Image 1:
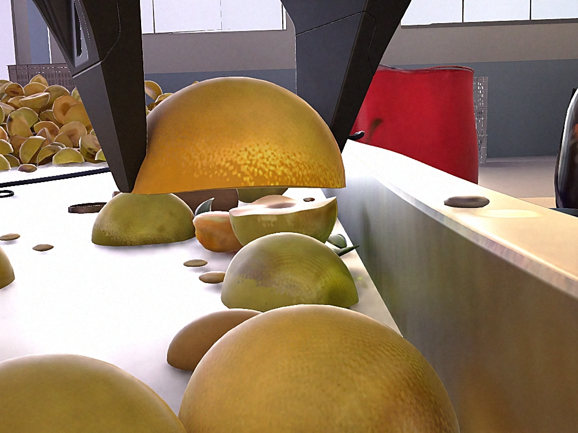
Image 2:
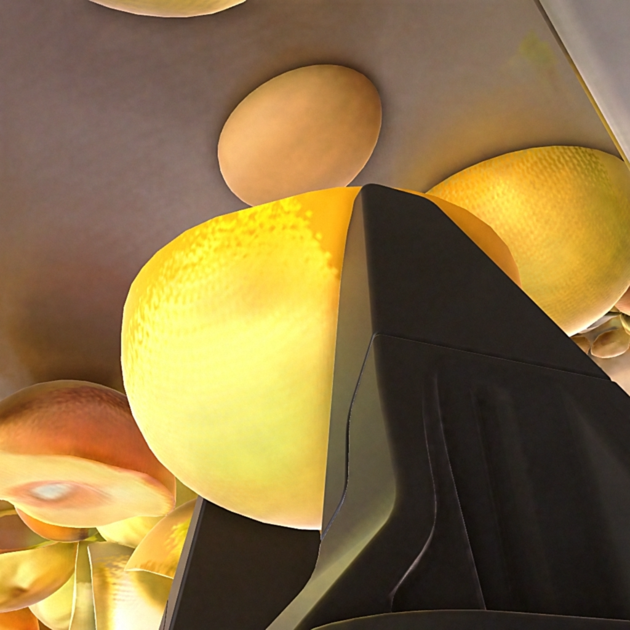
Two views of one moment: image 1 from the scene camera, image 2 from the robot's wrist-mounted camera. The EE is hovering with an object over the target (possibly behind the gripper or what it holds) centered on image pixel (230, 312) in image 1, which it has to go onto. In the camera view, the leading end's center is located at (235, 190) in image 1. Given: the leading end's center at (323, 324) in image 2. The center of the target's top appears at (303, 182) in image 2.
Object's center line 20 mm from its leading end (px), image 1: (234, 122)
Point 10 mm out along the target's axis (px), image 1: (229, 279)
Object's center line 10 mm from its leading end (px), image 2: (328, 374)
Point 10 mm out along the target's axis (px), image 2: (308, 221)
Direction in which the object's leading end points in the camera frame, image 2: [-0.07, -0.79, 0.60]
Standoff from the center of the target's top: 3.62 cm
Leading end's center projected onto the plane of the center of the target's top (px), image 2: (305, 167)
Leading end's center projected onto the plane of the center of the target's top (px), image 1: (240, 308)

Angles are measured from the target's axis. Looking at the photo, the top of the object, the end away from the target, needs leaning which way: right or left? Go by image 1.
left

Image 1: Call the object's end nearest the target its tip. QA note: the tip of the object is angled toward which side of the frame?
Left

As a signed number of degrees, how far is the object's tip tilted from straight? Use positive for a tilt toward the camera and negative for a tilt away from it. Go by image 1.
+4°

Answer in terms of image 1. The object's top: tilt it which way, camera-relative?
Toward the camera.

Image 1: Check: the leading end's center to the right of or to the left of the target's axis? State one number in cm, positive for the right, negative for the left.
0.31

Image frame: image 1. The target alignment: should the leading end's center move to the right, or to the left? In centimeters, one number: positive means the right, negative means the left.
-0.31

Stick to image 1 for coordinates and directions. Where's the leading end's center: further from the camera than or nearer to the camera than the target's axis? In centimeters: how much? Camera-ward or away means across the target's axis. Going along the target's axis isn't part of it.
0.30 cm further

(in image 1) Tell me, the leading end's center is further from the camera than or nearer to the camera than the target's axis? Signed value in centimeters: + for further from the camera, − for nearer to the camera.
0.30

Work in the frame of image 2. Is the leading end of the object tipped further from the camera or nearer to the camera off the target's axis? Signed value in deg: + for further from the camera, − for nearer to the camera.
4

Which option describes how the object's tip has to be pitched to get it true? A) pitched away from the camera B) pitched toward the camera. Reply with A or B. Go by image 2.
B
